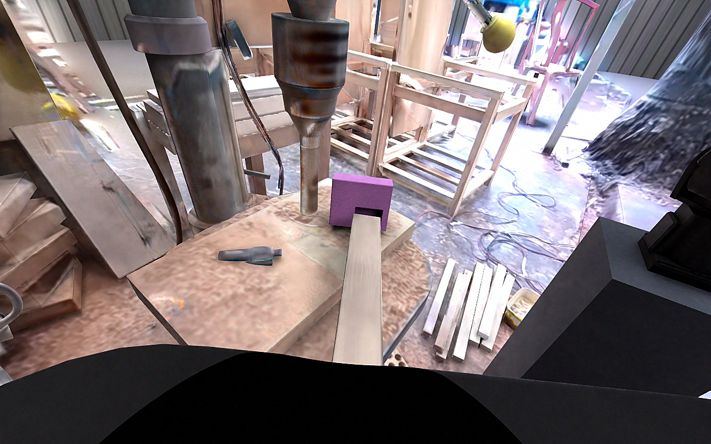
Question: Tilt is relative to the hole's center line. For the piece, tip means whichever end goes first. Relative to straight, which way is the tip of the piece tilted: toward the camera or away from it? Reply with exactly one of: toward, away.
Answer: toward
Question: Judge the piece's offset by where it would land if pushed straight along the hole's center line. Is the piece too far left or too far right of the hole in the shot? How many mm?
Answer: Left, 2.3 mm
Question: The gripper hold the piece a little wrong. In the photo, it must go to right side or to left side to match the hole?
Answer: Right side
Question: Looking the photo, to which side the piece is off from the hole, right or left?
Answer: Left
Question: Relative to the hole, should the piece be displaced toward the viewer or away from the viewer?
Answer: Away from the viewer
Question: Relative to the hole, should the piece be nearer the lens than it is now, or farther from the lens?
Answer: Farther
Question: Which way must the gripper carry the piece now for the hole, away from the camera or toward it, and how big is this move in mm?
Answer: Away from the camera, 2.9 mm.
